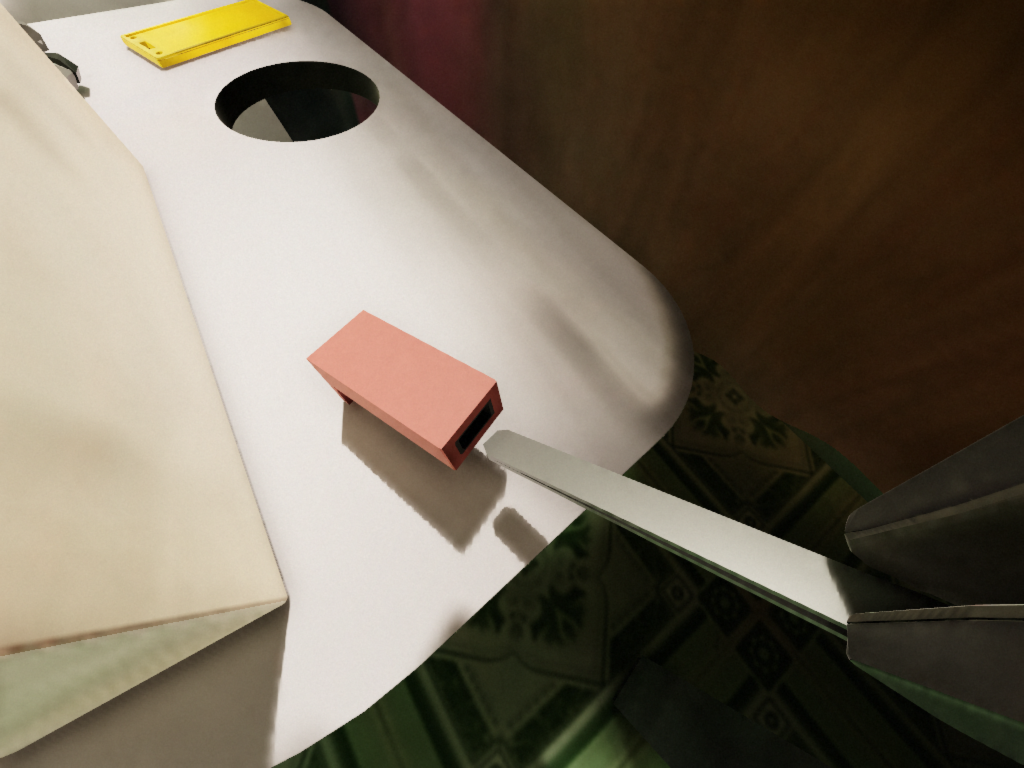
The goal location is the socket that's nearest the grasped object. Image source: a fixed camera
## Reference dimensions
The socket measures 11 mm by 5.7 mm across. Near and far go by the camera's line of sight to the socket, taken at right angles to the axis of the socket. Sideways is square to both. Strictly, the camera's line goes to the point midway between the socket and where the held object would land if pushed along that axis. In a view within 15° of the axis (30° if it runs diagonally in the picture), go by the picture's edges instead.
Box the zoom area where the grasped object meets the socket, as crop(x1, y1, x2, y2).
crop(440, 370, 590, 520)
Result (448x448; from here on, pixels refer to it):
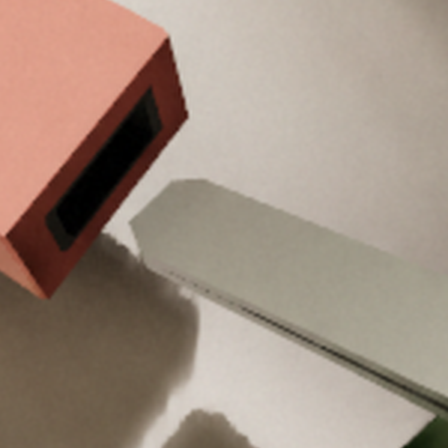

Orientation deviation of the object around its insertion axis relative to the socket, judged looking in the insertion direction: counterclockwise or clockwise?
clockwise

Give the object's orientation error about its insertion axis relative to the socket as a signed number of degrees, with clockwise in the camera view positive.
9°

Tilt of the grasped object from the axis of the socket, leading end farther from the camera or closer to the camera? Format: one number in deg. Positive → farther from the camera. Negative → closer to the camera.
16

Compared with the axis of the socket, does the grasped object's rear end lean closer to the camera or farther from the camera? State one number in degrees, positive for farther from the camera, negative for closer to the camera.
-16

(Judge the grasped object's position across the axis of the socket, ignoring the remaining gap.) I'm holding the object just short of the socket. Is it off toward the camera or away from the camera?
It's off away from the camera.

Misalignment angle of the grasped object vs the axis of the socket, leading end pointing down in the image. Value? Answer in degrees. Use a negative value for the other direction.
5

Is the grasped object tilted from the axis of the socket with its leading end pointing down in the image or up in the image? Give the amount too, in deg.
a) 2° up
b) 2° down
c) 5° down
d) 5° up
c

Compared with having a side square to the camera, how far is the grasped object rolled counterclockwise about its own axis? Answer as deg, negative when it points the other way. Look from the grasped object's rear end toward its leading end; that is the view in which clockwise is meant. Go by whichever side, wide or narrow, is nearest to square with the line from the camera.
-28
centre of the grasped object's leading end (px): (150, 210)
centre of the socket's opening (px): (107, 170)
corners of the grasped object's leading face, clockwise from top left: (172, 173), (179, 191), (128, 248), (120, 230)
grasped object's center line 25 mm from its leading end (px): (428, 339)
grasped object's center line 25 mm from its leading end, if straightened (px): (431, 383)
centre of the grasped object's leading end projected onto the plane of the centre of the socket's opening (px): (118, 190)
